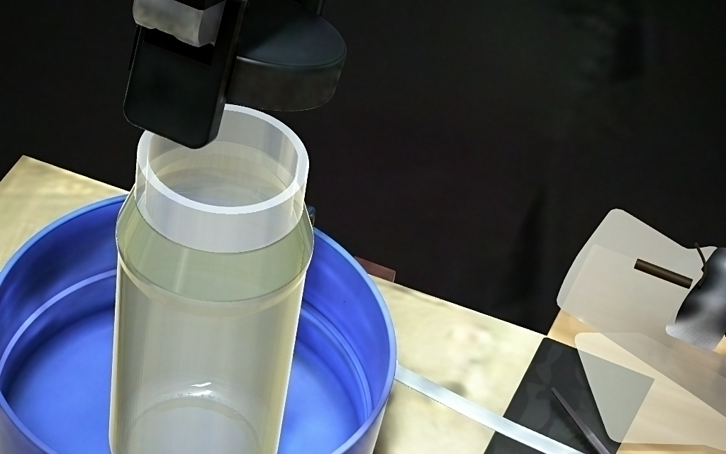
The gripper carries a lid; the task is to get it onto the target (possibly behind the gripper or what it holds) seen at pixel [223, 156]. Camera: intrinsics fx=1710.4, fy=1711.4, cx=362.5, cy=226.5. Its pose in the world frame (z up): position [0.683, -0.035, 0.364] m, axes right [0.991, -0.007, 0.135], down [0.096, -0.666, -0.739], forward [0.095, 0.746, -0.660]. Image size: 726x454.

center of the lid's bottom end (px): (235, 61)
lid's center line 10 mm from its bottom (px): (246, 24)
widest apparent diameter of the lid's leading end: 207 px
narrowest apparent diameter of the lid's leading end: 77 px
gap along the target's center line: 9.7 mm
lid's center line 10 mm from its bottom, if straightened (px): (239, 27)
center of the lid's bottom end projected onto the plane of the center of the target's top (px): (232, 93)
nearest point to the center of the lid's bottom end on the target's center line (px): (226, 124)
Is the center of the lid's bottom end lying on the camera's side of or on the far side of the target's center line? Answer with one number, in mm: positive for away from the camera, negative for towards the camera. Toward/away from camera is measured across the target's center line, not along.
24.6
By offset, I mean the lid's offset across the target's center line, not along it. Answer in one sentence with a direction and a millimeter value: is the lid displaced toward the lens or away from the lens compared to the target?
It is displaced 24.6 mm away from the lens.
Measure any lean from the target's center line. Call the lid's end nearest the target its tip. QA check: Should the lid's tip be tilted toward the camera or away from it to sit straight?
The tip should be tilted 14° away from the camera.
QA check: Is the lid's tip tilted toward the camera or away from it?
The tip is tilted 14° toward the camera.
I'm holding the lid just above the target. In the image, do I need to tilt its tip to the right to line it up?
Yes
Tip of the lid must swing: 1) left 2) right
2
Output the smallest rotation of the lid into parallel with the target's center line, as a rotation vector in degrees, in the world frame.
[14, -10, 0]
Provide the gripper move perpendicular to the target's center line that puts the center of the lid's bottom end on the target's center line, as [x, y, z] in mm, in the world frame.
[-0.8, -24.5, 0.0]
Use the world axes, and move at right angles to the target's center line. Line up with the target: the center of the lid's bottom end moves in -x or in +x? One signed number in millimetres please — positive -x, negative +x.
0.8
